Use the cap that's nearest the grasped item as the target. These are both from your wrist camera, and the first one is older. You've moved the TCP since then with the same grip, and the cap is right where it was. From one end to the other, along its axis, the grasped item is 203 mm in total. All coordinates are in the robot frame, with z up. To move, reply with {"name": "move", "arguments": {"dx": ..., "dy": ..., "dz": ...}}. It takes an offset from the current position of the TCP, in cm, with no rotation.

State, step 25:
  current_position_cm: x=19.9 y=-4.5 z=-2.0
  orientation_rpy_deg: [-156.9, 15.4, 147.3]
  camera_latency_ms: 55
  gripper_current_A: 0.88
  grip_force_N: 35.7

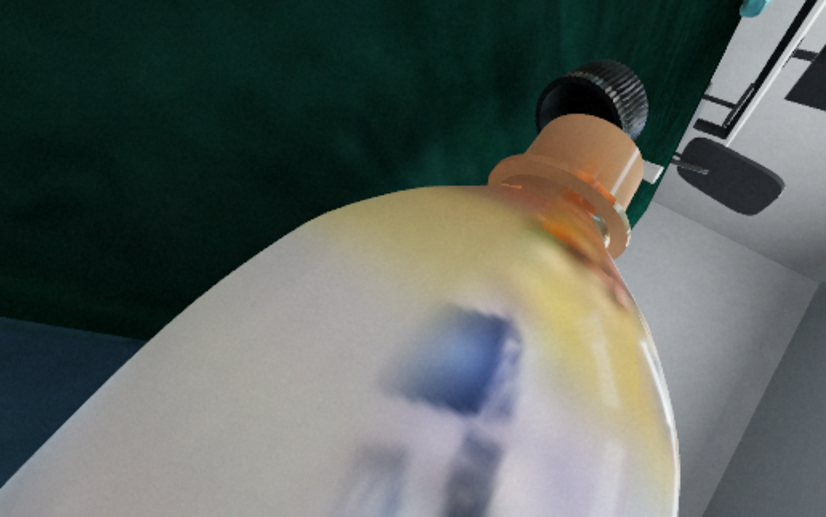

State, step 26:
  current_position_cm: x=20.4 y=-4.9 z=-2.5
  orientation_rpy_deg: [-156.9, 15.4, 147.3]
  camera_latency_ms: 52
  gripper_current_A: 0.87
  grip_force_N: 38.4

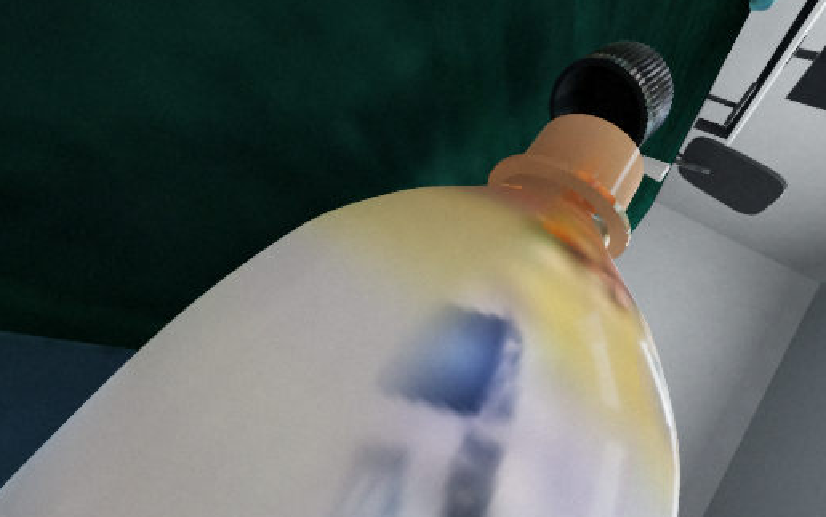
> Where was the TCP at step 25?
x=19.9 y=-4.5 z=-2.0
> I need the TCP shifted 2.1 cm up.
{"name": "move", "arguments": {"dx": 0.0, "dy": 0.0, "dz": 2.1}}
